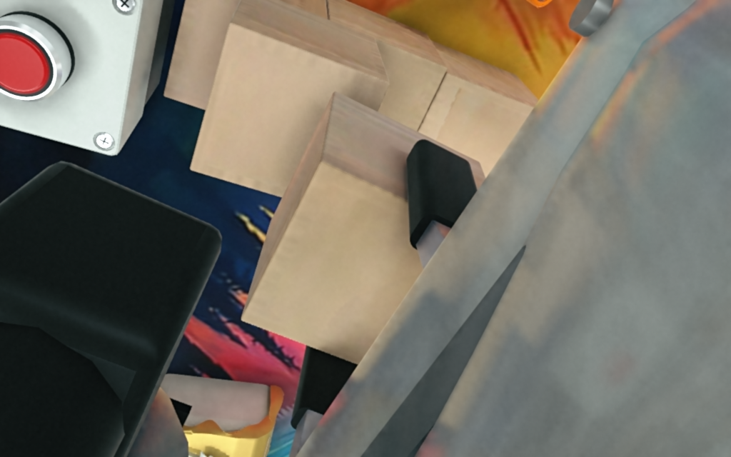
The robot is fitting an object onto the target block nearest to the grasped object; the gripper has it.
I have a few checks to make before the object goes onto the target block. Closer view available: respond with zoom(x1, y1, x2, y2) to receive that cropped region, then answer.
zoom(180, 0, 570, 390)
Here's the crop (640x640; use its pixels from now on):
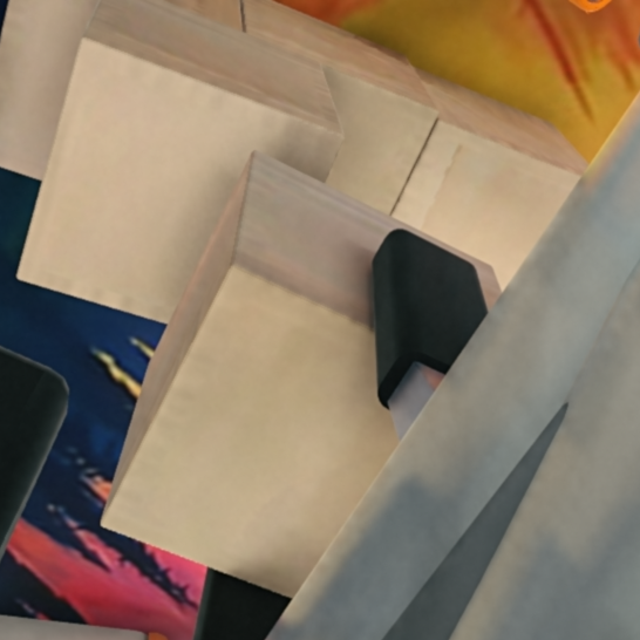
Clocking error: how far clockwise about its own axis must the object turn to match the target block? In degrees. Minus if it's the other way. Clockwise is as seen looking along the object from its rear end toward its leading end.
-5
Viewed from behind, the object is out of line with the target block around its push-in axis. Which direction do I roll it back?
Counterclockwise
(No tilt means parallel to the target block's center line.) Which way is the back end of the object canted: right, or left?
It's canted left.
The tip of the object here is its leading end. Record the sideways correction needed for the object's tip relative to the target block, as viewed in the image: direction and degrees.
Left, 4°
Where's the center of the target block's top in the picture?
(340, 181)
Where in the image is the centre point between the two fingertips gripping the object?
(335, 404)
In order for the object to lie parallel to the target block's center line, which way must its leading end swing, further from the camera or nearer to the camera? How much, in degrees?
nearer, 4°
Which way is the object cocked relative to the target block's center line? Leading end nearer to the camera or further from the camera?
further
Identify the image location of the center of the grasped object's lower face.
(315, 317)
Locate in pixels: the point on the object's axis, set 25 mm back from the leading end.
(315, 373)
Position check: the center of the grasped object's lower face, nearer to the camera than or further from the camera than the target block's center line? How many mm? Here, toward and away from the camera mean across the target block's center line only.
further, 0.2 mm
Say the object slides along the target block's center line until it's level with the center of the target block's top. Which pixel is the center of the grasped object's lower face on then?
(293, 193)
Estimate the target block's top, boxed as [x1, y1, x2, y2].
[245, 62, 441, 285]
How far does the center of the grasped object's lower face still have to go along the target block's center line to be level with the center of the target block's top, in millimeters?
71.7 mm
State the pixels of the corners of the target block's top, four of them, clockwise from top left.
(320, 62), (441, 110), (357, 285), (245, 248)
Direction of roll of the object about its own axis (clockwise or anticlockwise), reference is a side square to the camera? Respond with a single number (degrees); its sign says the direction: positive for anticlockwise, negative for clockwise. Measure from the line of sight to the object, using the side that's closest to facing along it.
-27
